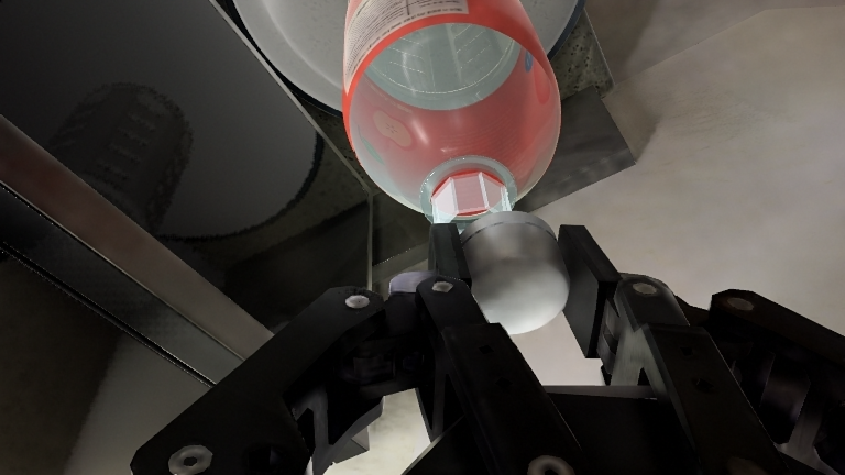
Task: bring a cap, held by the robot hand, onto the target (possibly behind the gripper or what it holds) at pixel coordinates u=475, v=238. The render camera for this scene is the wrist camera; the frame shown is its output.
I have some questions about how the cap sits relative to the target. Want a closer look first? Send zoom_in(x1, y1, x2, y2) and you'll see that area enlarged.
zoom_in(400, 100, 650, 350)
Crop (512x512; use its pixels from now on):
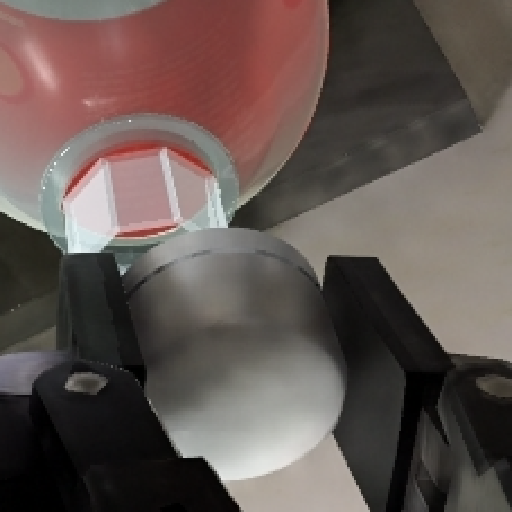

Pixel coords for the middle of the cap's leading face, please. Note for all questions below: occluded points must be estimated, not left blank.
[213, 312]

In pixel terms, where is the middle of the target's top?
[153, 283]

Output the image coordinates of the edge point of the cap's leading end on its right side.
[320, 290]

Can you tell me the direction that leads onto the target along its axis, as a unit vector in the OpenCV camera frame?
[-0.05, -0.67, 0.74]

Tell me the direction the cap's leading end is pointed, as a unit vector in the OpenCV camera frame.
[-0.04, -0.62, 0.78]

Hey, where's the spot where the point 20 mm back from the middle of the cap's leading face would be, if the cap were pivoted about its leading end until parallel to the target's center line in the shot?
[236, 415]

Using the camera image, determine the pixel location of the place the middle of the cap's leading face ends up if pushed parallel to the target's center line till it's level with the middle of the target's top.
[206, 280]

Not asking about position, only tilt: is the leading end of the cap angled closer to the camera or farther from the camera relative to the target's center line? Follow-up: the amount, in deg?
farther, 4 deg

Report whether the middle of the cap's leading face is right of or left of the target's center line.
right

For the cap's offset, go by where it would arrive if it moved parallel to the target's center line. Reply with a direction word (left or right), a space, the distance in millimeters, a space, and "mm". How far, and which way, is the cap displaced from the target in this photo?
right 7.7 mm

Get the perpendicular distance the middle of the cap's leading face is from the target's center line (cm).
0.79 cm
